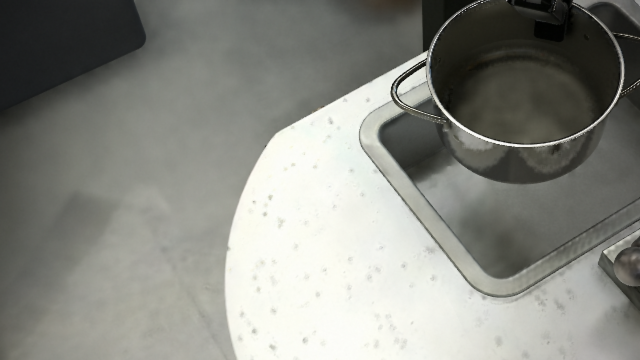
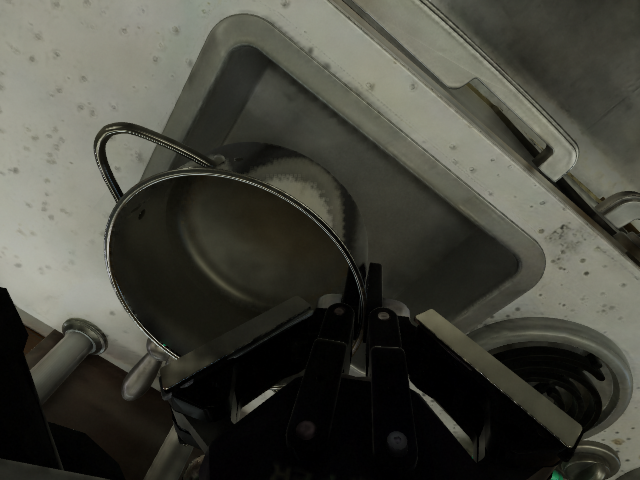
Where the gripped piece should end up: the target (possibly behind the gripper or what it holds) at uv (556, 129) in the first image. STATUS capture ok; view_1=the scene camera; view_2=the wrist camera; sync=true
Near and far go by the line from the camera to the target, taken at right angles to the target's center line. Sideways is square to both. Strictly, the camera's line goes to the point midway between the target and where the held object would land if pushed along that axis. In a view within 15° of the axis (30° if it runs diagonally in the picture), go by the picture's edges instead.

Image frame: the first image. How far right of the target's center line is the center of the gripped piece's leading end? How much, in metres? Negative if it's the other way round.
-0.0280
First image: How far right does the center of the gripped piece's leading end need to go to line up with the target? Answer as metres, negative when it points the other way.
+0.0280
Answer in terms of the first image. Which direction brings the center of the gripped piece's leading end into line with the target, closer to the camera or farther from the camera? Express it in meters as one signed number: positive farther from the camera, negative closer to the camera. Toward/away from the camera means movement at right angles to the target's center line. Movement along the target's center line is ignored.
+0.0182
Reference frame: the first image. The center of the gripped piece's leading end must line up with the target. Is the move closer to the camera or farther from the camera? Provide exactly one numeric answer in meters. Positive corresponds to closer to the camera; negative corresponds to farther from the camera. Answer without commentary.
-0.0182
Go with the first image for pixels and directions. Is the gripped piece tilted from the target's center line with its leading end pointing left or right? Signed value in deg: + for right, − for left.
-0.2
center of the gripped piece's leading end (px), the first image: (518, 118)
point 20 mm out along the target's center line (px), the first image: (559, 113)
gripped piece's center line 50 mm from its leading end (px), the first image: (523, 75)
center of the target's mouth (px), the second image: (319, 243)
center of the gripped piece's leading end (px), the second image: (271, 233)
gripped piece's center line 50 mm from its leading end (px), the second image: (240, 283)
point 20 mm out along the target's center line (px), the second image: (313, 259)
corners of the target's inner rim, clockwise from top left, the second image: (237, 32), (529, 266), (372, 379), (140, 223)
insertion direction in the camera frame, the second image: [0.19, -0.50, 0.84]
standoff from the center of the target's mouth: 0.0334 m
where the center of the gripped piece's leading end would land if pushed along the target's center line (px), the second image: (286, 209)
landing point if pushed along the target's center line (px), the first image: (515, 145)
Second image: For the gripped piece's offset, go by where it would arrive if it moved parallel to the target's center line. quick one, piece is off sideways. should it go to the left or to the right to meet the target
to the right
